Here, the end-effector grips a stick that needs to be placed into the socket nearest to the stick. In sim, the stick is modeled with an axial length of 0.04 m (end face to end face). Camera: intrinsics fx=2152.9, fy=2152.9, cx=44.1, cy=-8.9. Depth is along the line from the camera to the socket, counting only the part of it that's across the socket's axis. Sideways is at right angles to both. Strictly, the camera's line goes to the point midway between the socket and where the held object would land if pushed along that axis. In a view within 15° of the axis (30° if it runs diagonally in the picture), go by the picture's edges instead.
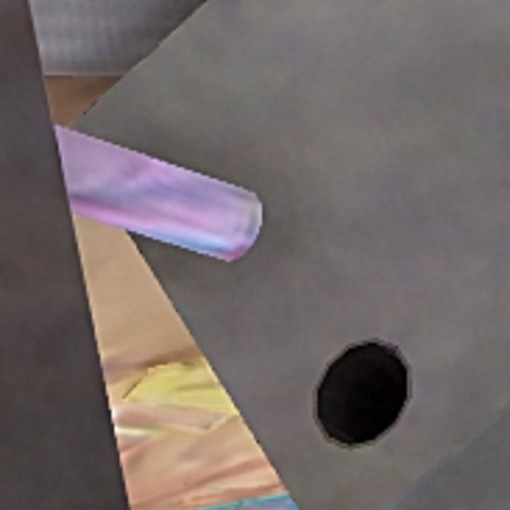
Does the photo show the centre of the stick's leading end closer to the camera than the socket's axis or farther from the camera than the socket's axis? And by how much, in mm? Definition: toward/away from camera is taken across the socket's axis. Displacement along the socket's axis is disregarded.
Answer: farther, 11.1 mm

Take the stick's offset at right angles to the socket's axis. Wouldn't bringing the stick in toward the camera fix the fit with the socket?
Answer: Yes

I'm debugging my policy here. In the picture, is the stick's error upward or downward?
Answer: Upward

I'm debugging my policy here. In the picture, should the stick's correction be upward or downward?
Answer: Downward

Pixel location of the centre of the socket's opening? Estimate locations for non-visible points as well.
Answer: [361, 393]

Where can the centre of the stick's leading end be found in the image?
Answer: [236, 225]

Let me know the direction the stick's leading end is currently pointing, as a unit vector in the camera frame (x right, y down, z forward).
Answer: [0.73, 0.29, 0.62]

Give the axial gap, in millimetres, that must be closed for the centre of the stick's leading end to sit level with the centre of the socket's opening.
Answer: 11.1 mm

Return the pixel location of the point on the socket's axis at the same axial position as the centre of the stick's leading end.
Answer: [292, 347]

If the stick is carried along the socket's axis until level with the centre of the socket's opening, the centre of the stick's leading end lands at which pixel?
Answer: [304, 274]
